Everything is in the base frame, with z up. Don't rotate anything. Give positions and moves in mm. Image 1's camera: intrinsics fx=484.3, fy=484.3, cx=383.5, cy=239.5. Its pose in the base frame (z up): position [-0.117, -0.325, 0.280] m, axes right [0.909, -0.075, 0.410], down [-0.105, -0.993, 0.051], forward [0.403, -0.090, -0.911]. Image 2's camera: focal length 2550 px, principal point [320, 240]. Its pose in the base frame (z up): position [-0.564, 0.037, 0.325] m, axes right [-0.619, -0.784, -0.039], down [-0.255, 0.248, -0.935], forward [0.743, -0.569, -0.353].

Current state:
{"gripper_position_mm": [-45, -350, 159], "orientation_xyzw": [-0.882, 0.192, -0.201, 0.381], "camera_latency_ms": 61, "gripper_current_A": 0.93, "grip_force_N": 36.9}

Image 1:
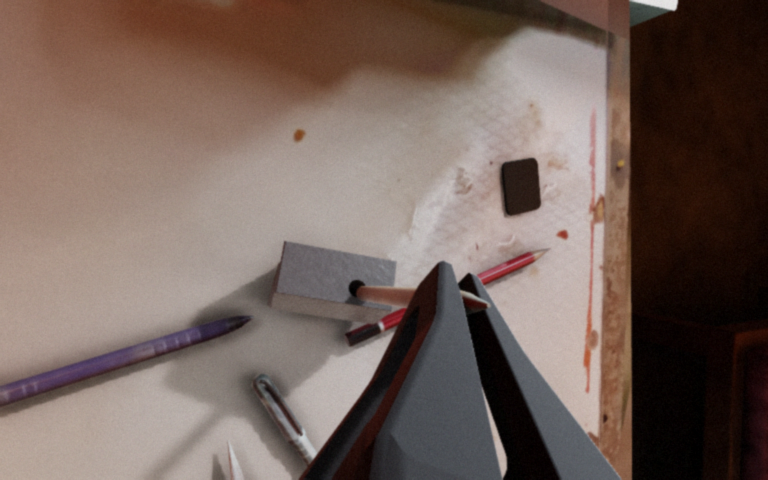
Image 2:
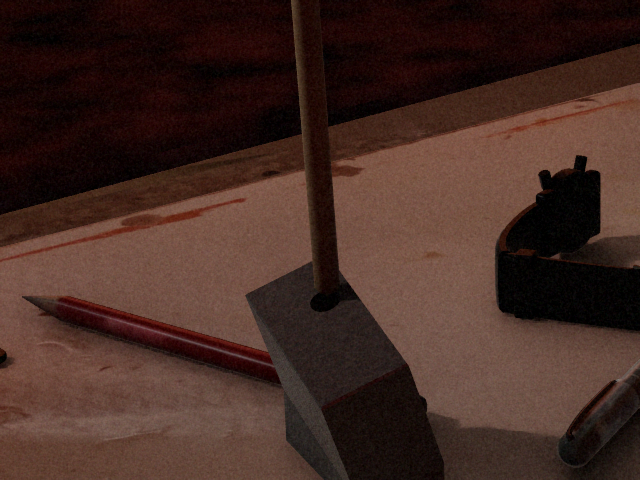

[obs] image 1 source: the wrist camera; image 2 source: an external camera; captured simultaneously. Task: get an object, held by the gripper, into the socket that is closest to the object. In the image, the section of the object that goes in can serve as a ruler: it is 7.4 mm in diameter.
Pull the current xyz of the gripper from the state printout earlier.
[-45, -350, 159]
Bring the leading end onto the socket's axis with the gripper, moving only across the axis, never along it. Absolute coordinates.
[-47, -347, 158]
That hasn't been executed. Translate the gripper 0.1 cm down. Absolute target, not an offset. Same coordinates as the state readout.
[-45, -350, 158]
